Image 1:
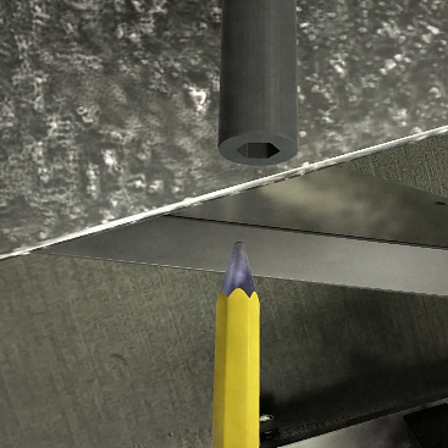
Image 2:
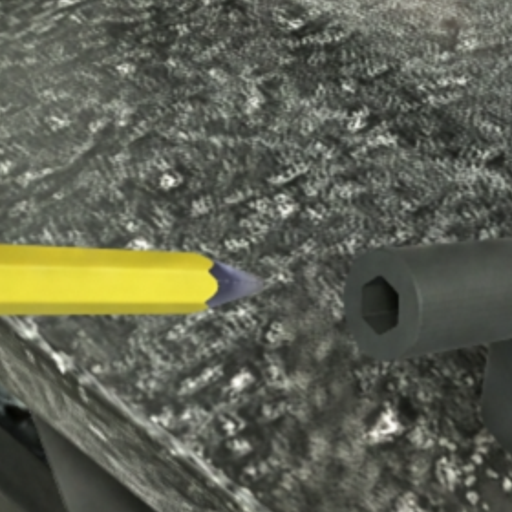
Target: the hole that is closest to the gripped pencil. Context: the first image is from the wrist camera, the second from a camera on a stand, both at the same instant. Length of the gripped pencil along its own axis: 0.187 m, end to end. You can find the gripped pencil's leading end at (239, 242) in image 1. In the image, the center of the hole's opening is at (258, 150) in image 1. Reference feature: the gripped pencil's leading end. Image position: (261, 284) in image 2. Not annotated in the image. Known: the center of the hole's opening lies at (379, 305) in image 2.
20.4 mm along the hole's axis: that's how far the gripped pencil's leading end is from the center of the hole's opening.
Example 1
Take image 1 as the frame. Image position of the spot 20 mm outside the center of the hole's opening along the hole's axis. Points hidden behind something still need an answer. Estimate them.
(257, 245)
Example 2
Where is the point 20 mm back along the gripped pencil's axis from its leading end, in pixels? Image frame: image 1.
(237, 350)
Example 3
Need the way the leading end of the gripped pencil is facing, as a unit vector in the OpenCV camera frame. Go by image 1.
[0.00, -0.90, 0.44]
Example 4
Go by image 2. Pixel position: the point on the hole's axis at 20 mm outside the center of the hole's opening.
(269, 320)
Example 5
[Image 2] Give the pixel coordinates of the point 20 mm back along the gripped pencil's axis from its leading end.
(133, 282)
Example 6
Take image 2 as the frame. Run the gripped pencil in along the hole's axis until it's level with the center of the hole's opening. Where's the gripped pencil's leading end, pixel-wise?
(373, 272)
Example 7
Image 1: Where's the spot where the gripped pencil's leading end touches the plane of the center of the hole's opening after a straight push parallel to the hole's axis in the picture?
(240, 143)
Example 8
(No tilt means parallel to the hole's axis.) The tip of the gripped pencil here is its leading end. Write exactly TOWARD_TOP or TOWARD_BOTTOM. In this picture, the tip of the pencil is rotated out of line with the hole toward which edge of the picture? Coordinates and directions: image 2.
TOWARD_BOTTOM
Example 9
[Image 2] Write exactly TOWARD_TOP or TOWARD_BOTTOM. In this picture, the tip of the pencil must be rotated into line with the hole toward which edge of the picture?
TOWARD_TOP
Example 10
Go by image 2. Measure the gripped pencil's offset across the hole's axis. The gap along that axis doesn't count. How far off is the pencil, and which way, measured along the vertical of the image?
5 mm toward the top
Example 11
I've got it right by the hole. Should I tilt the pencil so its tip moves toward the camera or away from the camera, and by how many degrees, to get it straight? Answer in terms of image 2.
Tip toward the camera, 4.7°
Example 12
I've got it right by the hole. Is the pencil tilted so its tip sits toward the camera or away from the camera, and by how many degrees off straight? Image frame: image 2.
Tip away from the camera, 4.7°
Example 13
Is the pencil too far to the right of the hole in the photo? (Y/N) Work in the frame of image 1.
N
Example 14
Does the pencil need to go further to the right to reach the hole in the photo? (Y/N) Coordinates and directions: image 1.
Y
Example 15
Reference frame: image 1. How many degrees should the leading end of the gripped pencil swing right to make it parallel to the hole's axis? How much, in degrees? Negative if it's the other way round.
0.1
